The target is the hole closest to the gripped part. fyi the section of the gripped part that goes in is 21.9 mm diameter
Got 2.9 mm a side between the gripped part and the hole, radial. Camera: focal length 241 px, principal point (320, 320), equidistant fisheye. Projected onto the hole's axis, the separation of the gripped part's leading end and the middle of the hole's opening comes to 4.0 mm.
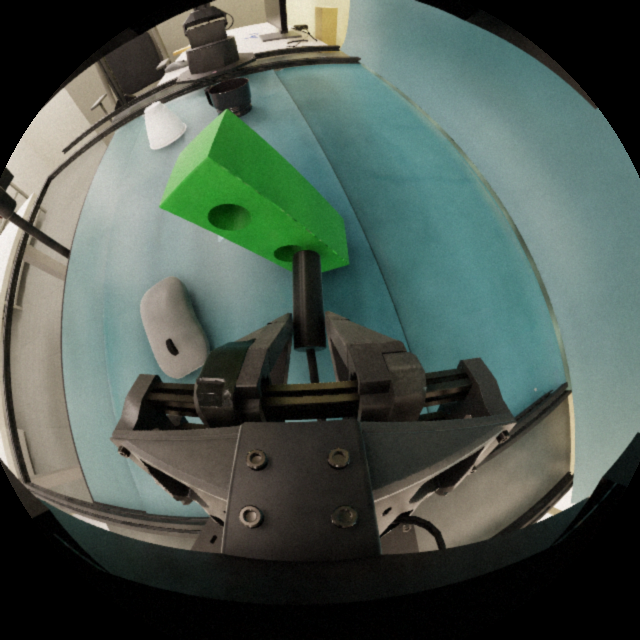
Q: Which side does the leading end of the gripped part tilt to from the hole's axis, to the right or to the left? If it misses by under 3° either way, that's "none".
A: none

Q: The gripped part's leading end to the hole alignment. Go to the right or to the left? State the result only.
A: Left

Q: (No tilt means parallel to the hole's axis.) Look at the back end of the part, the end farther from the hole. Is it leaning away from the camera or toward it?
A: Toward it
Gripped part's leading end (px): (306, 257)
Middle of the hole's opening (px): (291, 254)
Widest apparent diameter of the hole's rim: 35 px
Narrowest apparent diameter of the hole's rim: 17 px
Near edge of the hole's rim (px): (290, 245)
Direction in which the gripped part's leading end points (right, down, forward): [-0.06, -0.95, 0.31]
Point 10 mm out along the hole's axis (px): (291, 265)
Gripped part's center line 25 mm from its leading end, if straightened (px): (307, 287)
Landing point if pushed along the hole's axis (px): (306, 252)
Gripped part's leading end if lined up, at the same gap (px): (291, 258)
